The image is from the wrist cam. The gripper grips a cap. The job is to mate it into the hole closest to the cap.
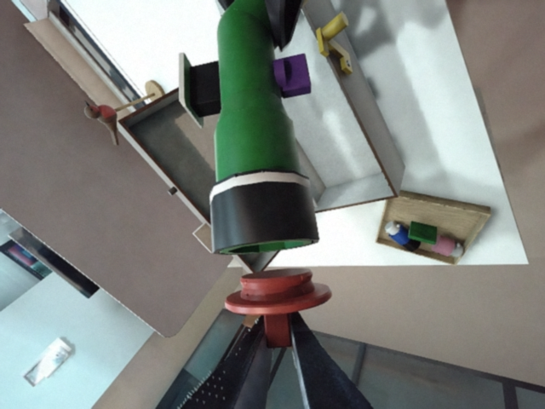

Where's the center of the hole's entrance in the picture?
[266, 247]

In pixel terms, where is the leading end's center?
[276, 272]

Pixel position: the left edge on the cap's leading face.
[239, 276]

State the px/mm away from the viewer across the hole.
0.2

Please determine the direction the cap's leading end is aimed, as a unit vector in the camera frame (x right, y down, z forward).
[-0.10, -0.98, 0.17]

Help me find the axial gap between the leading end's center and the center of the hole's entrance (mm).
14.4 mm

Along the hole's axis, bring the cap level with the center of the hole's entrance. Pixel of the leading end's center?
[273, 247]

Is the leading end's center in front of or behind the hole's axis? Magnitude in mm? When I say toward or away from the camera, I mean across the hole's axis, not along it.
Hard to tell from this view: probably between 18.0 mm in front and 6.0 mm behind. A closer look or another angle would help.

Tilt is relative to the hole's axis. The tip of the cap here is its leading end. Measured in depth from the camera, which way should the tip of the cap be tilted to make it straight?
Away from the camera

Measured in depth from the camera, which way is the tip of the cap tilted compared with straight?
Toward the camera

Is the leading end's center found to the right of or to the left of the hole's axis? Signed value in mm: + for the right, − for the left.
+3.7
